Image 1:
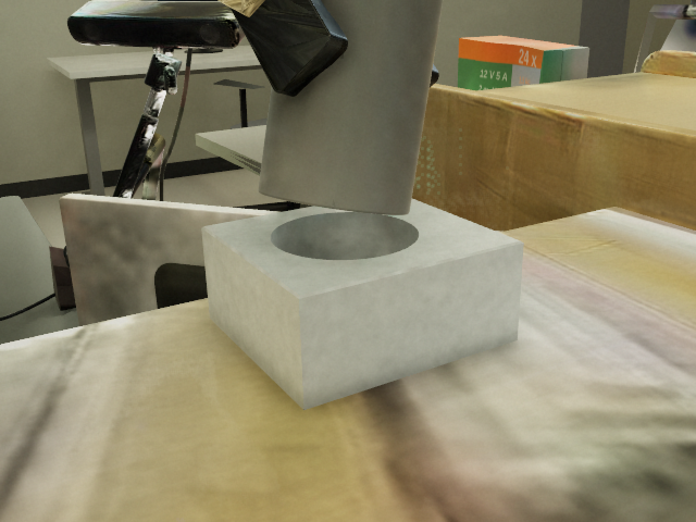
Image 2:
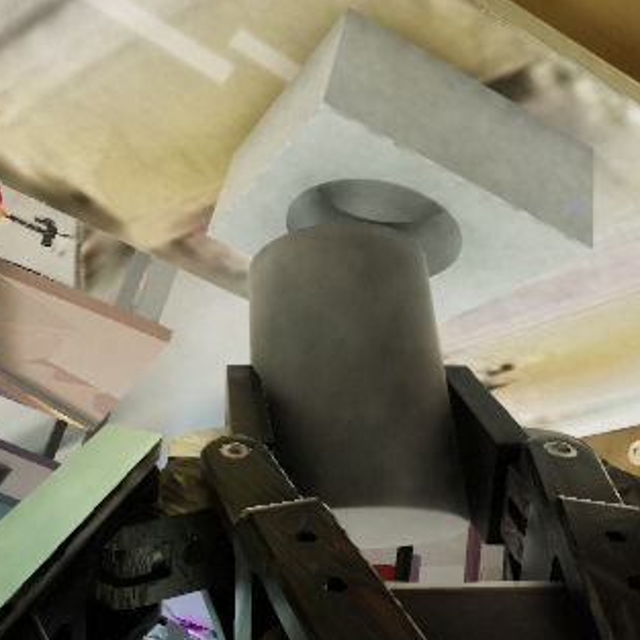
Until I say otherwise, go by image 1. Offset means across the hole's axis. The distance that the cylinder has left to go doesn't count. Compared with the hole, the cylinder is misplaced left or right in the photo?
Left
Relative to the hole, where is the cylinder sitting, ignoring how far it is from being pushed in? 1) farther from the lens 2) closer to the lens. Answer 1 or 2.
2
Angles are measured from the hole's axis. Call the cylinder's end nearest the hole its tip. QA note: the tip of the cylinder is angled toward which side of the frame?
Left
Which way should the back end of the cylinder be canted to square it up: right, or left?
It should be canted left.
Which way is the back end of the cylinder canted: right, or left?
It's canted right.
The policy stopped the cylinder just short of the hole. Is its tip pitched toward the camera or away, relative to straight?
Its tip is pitched toward the camera.
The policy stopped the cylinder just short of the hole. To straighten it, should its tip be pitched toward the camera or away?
Its tip should be pitched away from the camera.
